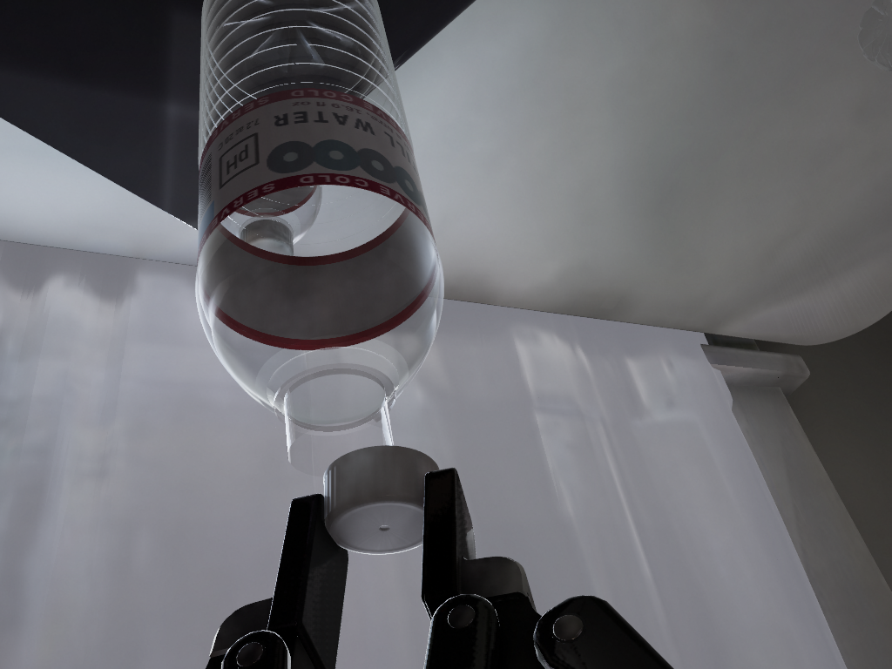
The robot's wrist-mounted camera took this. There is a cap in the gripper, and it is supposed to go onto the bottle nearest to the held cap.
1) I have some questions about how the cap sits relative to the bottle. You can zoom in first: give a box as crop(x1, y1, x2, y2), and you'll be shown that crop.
crop(210, 280, 510, 580)
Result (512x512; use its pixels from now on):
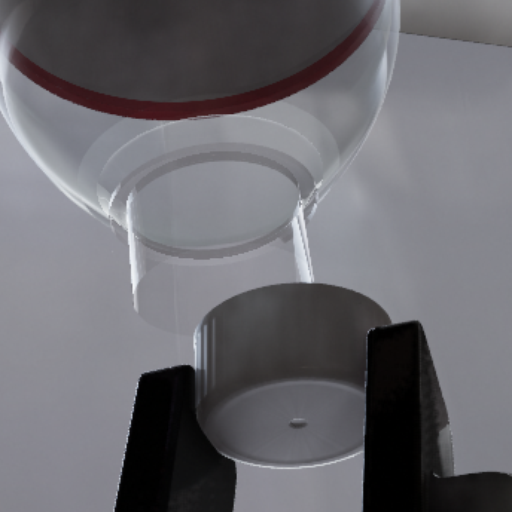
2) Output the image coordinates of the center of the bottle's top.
[215, 213]
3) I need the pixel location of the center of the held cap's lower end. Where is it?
[294, 339]
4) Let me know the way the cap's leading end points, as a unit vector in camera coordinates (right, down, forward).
[-0.10, -0.73, 0.67]
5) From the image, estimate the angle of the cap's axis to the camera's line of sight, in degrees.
58°
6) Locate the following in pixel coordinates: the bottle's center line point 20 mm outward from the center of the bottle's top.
[229, 340]
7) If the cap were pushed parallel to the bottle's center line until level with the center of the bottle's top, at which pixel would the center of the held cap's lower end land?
[280, 245]
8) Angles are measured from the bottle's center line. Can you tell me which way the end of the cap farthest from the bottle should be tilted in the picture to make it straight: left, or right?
Right
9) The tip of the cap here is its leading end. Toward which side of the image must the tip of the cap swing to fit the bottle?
Left
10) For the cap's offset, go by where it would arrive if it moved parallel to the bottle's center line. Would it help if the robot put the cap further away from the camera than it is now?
No
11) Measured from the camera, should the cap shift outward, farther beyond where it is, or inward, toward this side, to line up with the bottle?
Inward
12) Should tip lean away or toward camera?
toward
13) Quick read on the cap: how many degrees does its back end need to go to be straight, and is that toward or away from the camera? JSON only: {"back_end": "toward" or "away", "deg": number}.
{"back_end": "away", "deg": 4}
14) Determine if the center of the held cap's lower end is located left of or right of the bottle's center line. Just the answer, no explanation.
right
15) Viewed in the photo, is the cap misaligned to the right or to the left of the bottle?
Right
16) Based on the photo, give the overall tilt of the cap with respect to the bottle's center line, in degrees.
6°
